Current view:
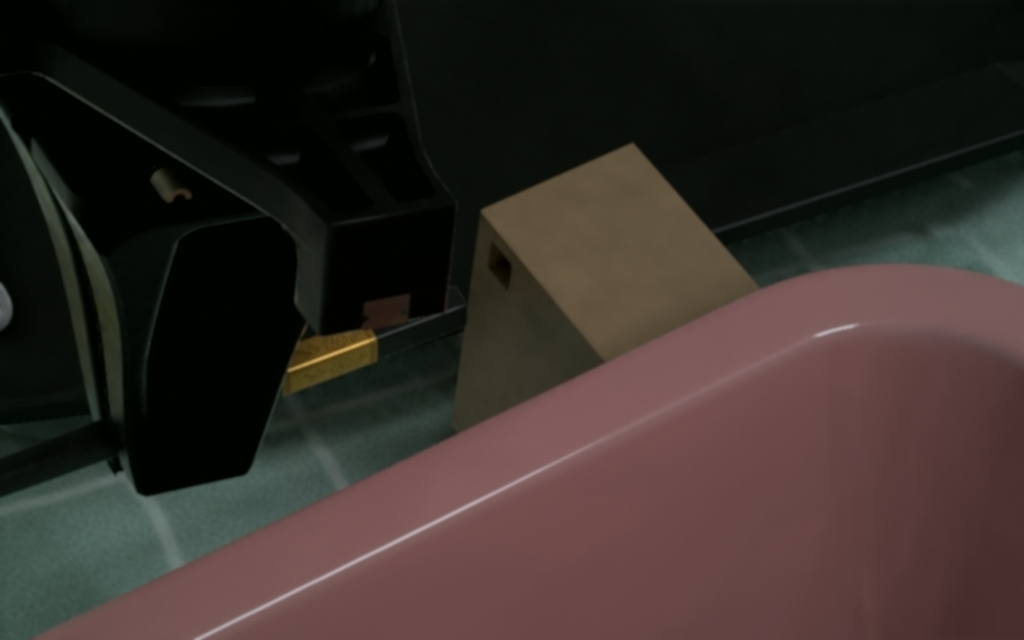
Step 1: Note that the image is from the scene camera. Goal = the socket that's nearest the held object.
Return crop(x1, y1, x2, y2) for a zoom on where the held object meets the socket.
crop(350, 130, 620, 400)
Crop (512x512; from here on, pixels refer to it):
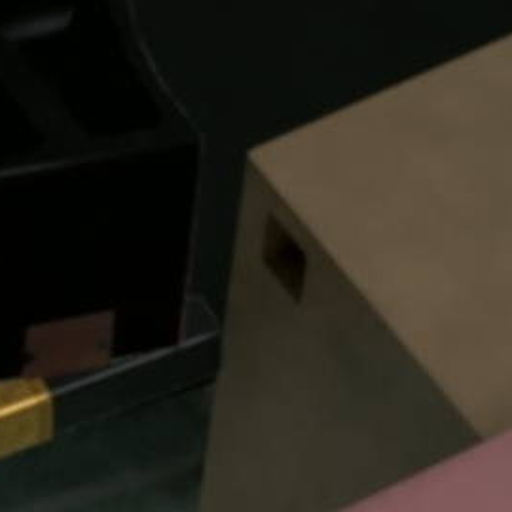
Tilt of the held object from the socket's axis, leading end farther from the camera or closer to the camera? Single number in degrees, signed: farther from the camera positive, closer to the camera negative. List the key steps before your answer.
Leading end at [213, 332]
10 mm back along its center line: [116, 368]
If it were straight, that would be at [122, 373]
The difference has a component of 4.5 px farther from the camera
At about 4.15 px/mm, that's 4.5 / 4.15 = 1.1 mm
Its tail end leans asin(1.1 / 10) = 6° that way, so its leading end points closer to the camera
Answer: -6
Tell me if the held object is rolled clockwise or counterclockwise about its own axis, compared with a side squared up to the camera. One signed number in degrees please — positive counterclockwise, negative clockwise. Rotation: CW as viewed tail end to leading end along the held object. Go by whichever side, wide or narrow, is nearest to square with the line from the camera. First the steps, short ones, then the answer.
Across its leading end, its midline runs from [200, 311] to [226, 353]
Square to the camera, that would run from [202, 304] to [223, 360]
So it's rolled about 36° counterclockwise
Answer: 36
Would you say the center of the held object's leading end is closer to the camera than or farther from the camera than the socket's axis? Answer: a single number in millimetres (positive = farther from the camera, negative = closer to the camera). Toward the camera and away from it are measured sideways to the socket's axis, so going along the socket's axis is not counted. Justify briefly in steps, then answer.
Leading end at [213, 332], socket at [284, 257]
Gap along the axis ≈ 8.0 mm
Pushed straight in, it lands at [284, 299]
Its miss has a component of 16.8 px farther from the camera
Scale that way ≈ 4.44 px/mm
Offset = 16.8 / 4.44 = 3.8 mm
Answer: 3.8
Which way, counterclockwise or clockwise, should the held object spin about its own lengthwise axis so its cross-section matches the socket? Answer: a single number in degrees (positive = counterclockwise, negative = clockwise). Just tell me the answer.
-2
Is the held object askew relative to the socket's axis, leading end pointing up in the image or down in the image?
Down
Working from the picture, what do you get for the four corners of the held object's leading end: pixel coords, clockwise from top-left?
[200, 289], [227, 331], [225, 374], [199, 333]
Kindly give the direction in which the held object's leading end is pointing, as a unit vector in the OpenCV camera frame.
[0.89, -0.34, 0.31]
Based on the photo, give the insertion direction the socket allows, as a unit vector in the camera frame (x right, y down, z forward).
[0.83, -0.38, 0.41]
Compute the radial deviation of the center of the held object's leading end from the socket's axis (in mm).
5.2
